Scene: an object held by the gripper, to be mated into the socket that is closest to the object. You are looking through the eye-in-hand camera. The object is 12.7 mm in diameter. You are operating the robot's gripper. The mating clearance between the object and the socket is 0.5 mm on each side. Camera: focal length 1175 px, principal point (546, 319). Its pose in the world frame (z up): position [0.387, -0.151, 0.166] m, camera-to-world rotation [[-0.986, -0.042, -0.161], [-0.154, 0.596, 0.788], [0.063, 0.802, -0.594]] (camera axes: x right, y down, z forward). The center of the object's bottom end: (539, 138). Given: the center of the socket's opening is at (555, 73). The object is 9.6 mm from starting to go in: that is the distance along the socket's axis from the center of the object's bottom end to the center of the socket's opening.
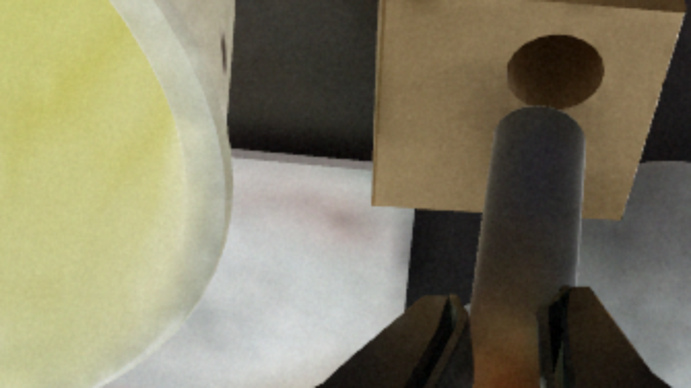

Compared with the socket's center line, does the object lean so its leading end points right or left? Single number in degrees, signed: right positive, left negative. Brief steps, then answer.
Leading end at (539, 138)
30 mm back along its center line: (522, 310)
If it were straight, that would be at (554, 312)
The difference has a component of 31.3 px left
At about 8.19 px/mm, that's 31.3 / 8.19 = 3.8 mm
Its rear end leans asin(3.8 / 30) = 7° that way, so its leading end points right
Final answer: 7
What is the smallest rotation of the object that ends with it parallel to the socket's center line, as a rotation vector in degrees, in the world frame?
[1, -7, 0]
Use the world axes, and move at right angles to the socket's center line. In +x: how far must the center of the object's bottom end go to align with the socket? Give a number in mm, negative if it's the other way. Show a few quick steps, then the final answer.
Move right ≈ 3.0 mm, along [-0.98, -0.22, 0.00]
Move away from the camera ≈ -2.7 mm, along [-0.22, 0.98, 0.00]
x: 3.0 × -0.98 + -2.7 × -0.22 = -2.3 mm
Final answer: -2.3
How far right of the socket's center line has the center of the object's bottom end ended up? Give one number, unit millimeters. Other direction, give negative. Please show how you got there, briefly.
Leading end at (539, 138), socket at (555, 73)
Gap along the axis ≈ 9.6 mm
Pushed straight in, it lands at (535, 90)
Its miss has a component of 20.9 px left
Scale that way ≈ 7.08 px/mm
Offset = 20.9 / 7.08 = 3.0 mm
Final answer: -3.0
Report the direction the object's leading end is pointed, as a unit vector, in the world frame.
[-0.13, -0.01, -0.99]
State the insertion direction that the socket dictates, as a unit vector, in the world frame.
[0.00, 0.00, -1.00]
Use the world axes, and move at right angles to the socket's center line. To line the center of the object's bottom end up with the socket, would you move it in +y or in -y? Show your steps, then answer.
Move right ≈ 3.0 mm, along [-0.98, -0.22, 0.00]
Move away from the camera ≈ -2.7 mm, along [-0.22, 0.98, 0.00]
y: 3.0 × -0.22 + -2.7 × 0.98 = -3.3 mm
Final answer: -y
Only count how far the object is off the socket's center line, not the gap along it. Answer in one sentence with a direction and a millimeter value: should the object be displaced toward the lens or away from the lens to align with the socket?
It should be displaced 2.7 mm toward the lens.
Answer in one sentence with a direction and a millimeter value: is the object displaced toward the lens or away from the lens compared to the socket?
It is displaced 2.7 mm away from the lens.
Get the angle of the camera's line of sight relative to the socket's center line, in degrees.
42°
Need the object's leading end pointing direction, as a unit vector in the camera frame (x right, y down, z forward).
[0.07, -0.80, 0.60]
